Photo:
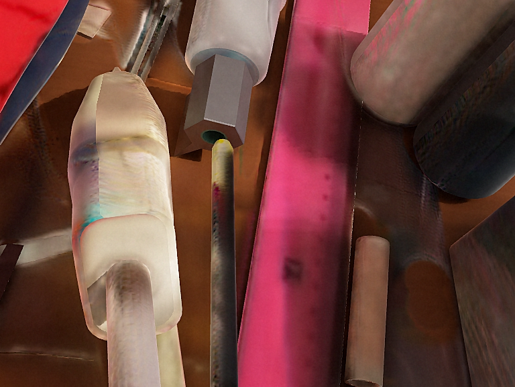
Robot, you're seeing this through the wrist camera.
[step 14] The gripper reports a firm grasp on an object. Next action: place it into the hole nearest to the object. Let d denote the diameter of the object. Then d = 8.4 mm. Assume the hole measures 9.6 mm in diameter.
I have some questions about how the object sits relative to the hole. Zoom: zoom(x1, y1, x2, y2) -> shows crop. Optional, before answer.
zoom(150, 80, 290, 220)
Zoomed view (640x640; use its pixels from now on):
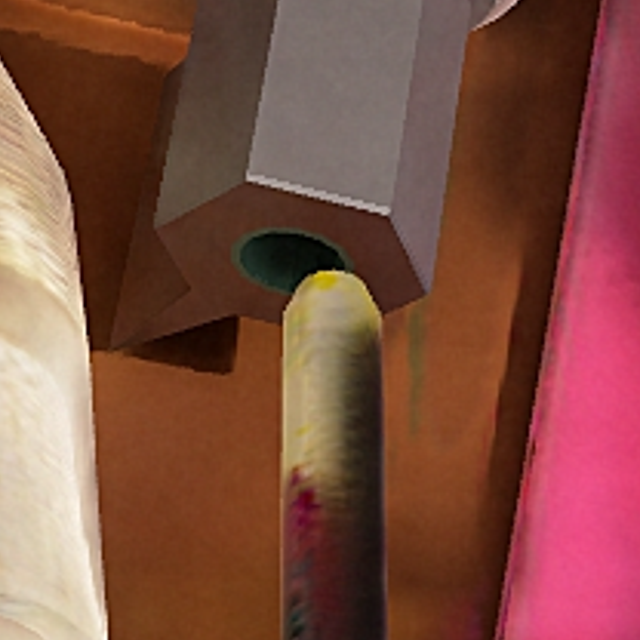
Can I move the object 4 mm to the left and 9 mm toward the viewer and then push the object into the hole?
No. That move goes the wrong way. Tilt the object's back end 7 degrees to the left and 10 degrees away from the viewer, pivoting on its leading end. Move the object 4 mm to the left and 9 mm away from the viewer. Then guide it straight in.
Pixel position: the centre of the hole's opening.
(292, 262)
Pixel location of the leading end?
(332, 293)
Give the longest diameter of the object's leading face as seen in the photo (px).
83
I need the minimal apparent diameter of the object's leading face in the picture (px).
55
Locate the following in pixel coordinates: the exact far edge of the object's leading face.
(328, 321)
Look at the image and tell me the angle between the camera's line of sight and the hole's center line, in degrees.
57
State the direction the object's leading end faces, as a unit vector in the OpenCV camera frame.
[-0.04, -0.80, 0.60]
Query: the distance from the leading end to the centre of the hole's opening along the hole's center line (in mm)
8
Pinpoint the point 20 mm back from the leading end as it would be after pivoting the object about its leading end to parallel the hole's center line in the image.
(299, 499)
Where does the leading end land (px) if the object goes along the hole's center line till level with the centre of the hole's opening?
(344, 216)
